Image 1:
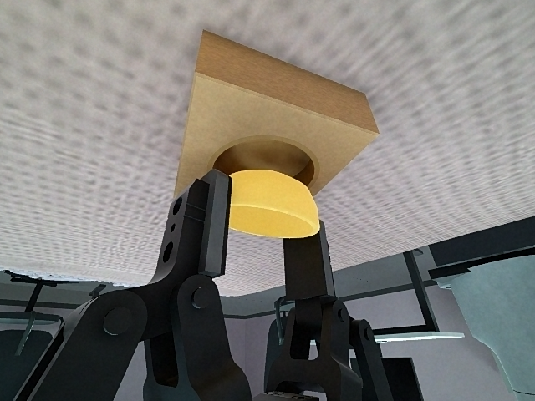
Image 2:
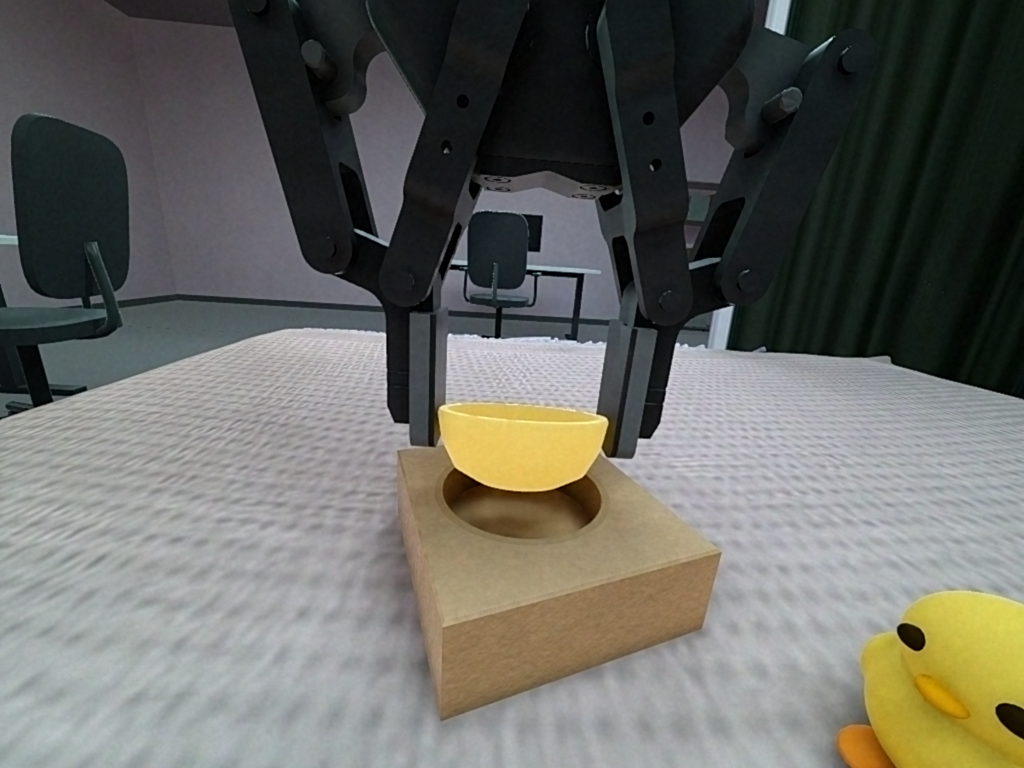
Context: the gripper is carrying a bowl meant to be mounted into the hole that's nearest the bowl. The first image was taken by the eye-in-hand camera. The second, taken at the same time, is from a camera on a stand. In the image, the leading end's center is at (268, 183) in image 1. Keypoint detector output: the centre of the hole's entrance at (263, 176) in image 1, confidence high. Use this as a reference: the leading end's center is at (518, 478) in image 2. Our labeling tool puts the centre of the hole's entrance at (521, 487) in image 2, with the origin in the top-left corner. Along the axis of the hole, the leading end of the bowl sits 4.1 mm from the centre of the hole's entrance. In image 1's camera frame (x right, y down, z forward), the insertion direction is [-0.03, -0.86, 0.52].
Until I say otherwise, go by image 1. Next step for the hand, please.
Tilt the bowl's tail end 10.7 deg right and 10.5 deg to the near side, pivoting on its leading end. Move the bowl 2.2 mm left. Then guide it straight in.
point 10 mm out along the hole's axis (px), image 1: (264, 194)
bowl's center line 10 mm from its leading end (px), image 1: (265, 203)
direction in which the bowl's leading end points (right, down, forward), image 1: [0.15, -0.93, 0.35]
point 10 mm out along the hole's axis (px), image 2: (524, 457)
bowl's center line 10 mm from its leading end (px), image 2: (520, 444)
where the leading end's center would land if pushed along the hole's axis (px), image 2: (517, 490)
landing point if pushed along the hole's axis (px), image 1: (268, 175)
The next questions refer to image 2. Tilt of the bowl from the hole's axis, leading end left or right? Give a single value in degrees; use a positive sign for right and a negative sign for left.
0.6
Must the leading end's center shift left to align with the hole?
no
